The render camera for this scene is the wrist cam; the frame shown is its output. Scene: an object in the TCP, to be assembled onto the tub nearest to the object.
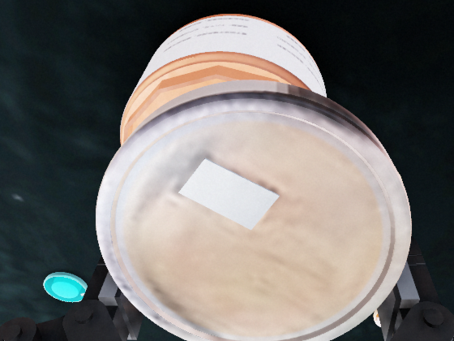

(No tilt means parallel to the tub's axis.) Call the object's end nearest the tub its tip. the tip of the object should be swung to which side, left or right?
left

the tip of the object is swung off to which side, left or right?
right

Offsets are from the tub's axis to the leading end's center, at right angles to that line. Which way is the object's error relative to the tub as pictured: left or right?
Right

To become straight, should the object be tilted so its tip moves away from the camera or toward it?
It should be tilted so its tip moves toward the camera.

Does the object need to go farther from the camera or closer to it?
Farther from the camera, by 11.4 mm.

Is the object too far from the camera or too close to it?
Too close to the camera, by 11.4 mm.

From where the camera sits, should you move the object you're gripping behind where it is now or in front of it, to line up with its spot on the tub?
Behind
